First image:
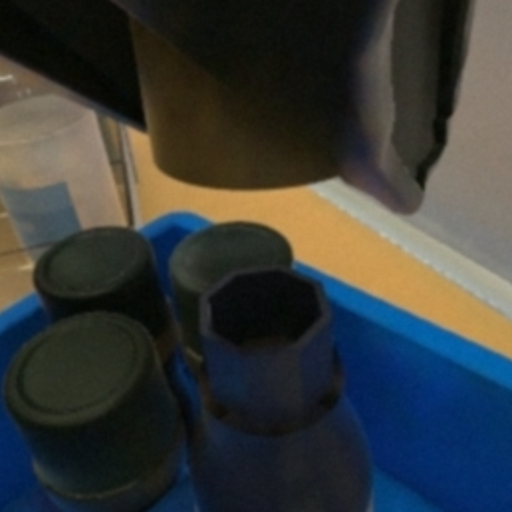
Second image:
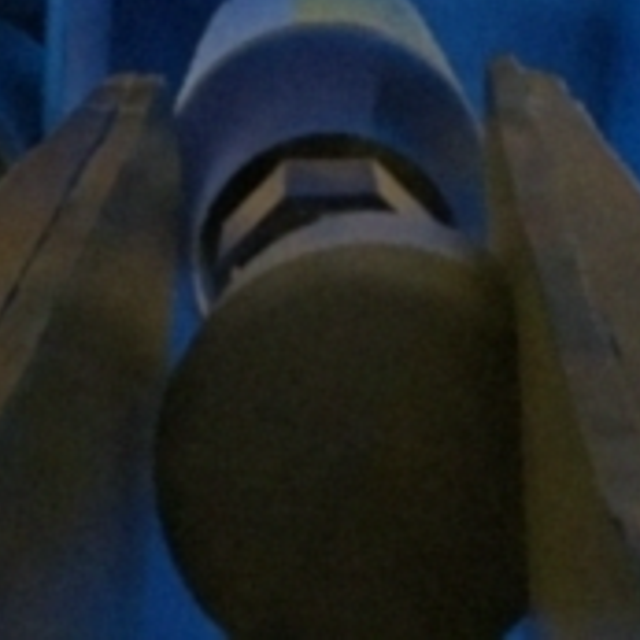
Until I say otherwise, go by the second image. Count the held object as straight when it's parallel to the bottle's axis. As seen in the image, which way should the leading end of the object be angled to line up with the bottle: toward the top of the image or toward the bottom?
top
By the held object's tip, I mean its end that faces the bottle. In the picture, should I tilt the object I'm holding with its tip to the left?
Yes
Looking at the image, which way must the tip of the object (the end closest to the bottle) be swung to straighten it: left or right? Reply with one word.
left
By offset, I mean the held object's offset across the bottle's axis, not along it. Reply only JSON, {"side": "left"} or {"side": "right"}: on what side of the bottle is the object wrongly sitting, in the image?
{"side": "right"}
